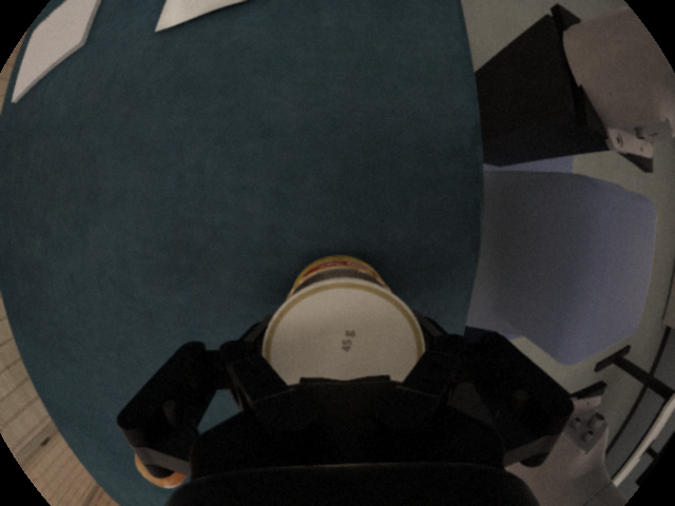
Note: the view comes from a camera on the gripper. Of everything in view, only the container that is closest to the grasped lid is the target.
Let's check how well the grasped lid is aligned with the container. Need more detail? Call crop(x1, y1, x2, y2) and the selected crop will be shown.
crop(240, 210, 470, 440)
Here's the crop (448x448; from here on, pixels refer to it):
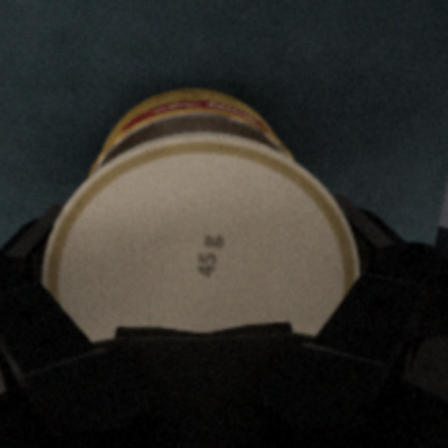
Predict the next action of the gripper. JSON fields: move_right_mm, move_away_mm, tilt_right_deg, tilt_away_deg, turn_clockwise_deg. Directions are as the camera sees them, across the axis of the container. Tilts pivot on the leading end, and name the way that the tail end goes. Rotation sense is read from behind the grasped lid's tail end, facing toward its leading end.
{"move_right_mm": 0.0, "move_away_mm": -0.3, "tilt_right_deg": 1, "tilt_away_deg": 11, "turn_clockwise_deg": 0}
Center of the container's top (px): (195, 223)
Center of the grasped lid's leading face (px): (201, 283)
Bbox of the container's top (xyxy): [78, 110, 310, 316]
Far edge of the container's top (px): (204, 317)
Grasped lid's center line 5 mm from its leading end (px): (201, 290)
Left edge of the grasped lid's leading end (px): (52, 290)
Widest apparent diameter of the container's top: 232 px
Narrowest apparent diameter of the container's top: 206 px
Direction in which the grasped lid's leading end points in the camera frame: [0.00, 0.02, 1.00]
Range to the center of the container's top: 15.9 cm
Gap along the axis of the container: 34.2 mm
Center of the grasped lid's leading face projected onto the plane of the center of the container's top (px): (195, 224)
